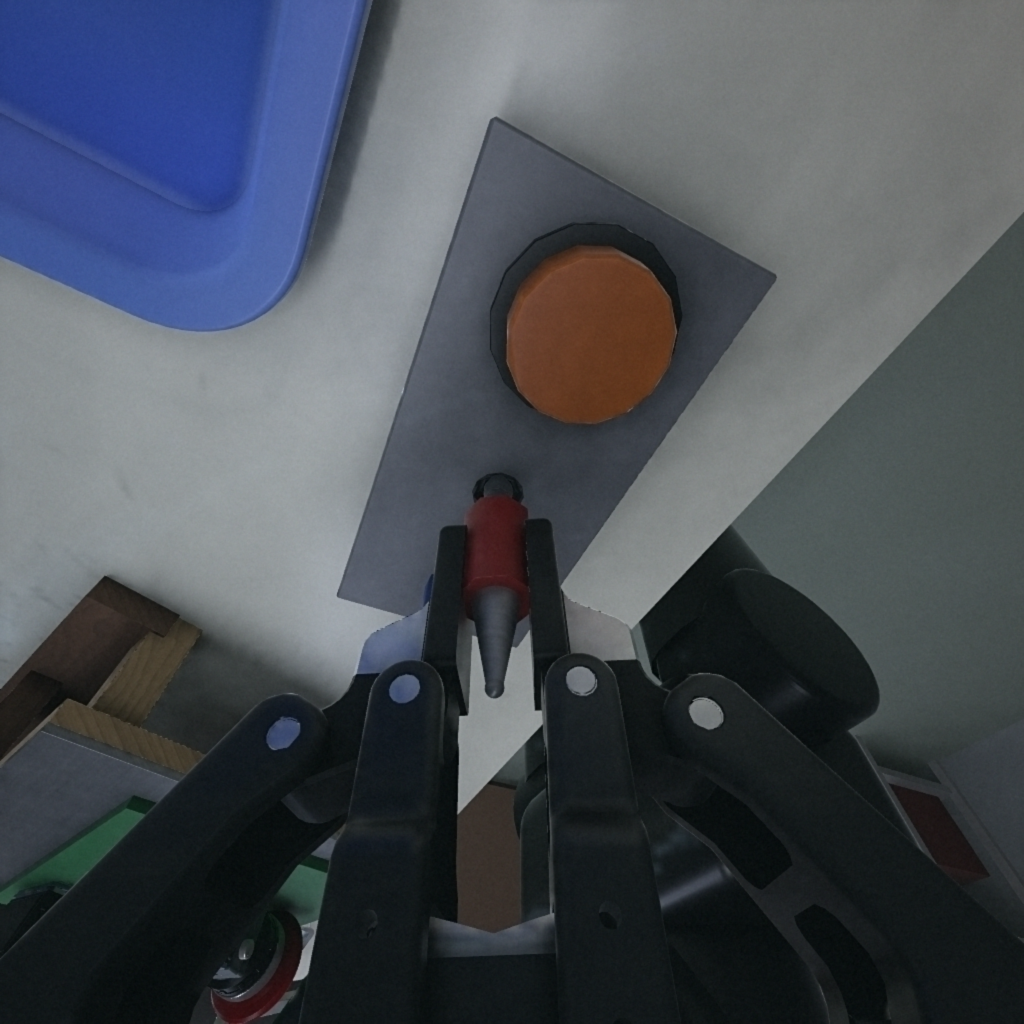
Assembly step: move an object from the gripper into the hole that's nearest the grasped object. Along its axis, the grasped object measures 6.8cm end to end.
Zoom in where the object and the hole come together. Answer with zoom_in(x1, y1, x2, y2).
zoom_in(420, 400, 560, 540)
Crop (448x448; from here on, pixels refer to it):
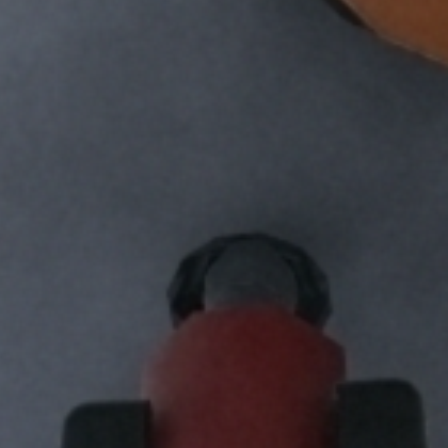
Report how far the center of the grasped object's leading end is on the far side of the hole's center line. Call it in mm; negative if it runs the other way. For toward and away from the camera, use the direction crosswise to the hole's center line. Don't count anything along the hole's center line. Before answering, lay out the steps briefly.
Leading end at (250, 260), hole at (249, 302)
Gap along the axis ≈ 1.2 mm
Pushed straight in, it lands at (251, 253)
Its miss has a component of 49.3 px closer to the camera
Scale that way ≈ 9.11 px/mm
Offset = 49.3 / 9.11 = 5.4 mm
Answer: -5.4
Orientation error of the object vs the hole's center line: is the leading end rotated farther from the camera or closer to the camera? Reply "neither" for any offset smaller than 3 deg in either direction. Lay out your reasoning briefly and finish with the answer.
Leading end at (250, 260)
20 mm back along its center line: (248, 401)
If it were straight, that would be at (245, 398)
The difference has a component of 3.7 px farther from the camera
At about 9.89 px/mm, that's 3.7 / 9.89 = 0.4 mm
Its back end leans asin(0.4 / 20) = 1° that way, so its leading end points closer to the camera
Answer: neither
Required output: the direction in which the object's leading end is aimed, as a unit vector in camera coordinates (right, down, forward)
[-0.01, -0.61, 0.79]
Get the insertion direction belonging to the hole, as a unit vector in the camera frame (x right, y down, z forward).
[0.00, -0.60, 0.80]
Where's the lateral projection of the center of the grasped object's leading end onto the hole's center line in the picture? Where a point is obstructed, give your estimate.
(249, 310)
